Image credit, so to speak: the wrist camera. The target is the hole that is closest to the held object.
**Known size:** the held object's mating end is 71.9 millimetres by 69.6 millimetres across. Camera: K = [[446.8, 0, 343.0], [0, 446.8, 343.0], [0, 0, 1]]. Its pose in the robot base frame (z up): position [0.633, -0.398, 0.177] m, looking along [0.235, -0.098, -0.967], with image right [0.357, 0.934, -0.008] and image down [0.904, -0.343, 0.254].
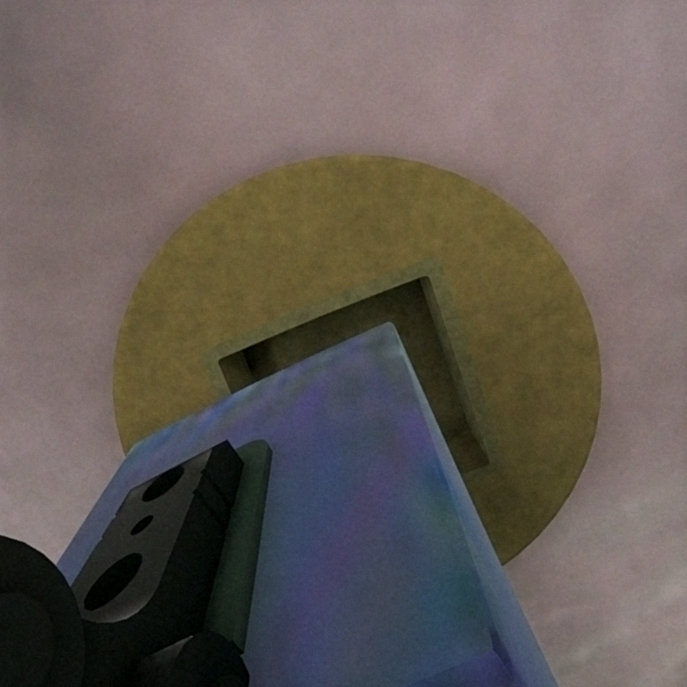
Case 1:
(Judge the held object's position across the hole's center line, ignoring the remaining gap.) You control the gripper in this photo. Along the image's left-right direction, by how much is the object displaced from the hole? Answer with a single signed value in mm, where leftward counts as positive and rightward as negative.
+11 mm
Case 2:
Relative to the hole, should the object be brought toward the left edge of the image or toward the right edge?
It should be brought toward the right edge.
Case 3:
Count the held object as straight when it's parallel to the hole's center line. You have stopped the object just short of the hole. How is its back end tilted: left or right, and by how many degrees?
Right, 3°
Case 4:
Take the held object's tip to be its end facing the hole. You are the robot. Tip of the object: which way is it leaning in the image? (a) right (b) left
b
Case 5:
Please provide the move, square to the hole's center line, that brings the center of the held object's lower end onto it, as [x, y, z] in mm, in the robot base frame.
[-1.8, 12.5, 0.0]
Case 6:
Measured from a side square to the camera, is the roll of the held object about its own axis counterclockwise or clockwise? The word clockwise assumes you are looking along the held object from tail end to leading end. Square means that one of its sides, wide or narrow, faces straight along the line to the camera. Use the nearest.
Counterclockwise
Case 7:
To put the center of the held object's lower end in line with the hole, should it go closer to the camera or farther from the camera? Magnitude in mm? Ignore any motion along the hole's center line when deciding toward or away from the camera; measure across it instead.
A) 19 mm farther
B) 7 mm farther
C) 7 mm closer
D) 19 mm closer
C
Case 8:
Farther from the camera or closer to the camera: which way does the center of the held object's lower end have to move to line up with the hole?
Closer
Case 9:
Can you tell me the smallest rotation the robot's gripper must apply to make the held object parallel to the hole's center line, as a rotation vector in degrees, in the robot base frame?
[1, -5, 0]
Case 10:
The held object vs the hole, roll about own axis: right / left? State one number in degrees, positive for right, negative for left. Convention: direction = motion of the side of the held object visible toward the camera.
-4
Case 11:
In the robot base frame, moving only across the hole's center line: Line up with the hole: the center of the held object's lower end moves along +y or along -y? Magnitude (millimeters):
+y, 12 mm
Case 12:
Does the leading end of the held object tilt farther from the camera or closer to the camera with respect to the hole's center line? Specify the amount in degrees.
Closer, 5°
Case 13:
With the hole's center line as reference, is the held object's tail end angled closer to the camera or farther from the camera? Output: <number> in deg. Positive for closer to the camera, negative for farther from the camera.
-5
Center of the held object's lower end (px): (315, 489)
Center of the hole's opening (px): (355, 415)
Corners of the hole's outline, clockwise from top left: (209, 356), (428, 274), (493, 469), (293, 534)
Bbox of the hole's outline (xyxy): [209, 274, 493, 534]
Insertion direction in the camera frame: [0.01, -0.25, 0.97]
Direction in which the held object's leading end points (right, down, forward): [-0.04, -0.33, 0.94]
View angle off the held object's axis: 38°
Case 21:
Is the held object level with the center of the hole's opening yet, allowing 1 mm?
No
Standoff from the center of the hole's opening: 34 mm
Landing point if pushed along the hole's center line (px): (322, 432)
